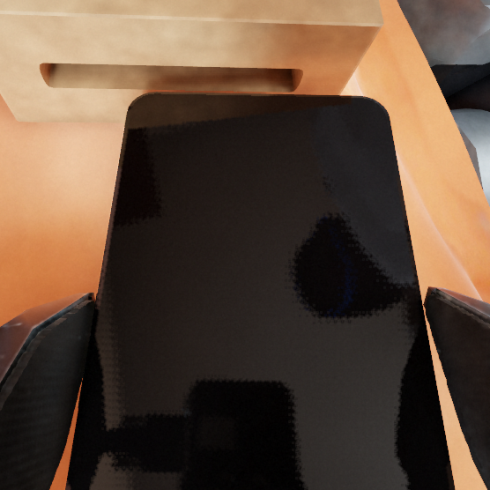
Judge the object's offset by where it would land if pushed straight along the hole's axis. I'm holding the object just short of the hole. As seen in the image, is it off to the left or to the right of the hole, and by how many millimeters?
To the right, 23.2 mm
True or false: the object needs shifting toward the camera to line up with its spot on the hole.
True
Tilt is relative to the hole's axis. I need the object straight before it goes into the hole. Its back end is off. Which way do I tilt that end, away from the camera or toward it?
Away from the camera.
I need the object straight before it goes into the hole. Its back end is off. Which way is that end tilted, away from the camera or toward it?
Toward the camera.
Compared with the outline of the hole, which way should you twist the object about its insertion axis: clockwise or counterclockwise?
Twist it clockwise.
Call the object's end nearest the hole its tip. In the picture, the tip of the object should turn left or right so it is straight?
left
